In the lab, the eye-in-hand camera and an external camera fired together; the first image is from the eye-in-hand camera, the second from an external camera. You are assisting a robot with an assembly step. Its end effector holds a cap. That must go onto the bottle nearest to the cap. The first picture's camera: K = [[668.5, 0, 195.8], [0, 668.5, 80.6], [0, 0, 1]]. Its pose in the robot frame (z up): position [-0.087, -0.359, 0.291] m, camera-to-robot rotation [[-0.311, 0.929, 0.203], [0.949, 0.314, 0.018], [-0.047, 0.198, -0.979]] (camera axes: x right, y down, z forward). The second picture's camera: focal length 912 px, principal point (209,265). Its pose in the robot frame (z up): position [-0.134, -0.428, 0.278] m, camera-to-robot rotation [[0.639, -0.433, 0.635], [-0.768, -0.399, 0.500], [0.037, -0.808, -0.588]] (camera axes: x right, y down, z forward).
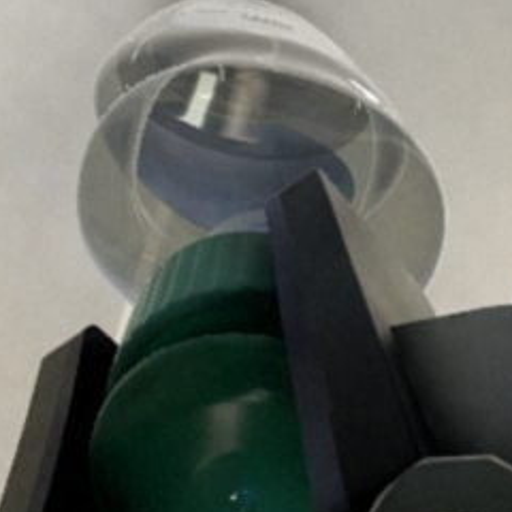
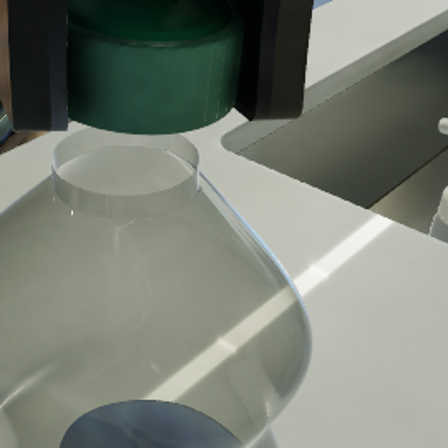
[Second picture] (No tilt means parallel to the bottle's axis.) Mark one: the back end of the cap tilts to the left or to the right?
right
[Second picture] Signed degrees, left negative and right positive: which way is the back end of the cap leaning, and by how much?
+4.4°
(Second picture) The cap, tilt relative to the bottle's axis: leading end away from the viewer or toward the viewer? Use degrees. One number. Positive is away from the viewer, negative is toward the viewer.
0.8
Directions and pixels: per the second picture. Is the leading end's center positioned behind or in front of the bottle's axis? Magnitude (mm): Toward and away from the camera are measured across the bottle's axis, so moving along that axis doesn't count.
In front, 3 mm
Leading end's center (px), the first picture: (253,347)
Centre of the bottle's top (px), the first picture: (267,285)
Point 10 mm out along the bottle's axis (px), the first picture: (271,324)
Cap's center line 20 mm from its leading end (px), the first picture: (244,483)
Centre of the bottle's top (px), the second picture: (126,180)
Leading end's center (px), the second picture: (135,86)
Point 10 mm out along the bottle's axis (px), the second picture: (125,124)
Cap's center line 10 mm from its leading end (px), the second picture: (140,21)
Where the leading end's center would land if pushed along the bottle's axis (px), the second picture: (137,188)
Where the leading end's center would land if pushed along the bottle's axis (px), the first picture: (249,275)
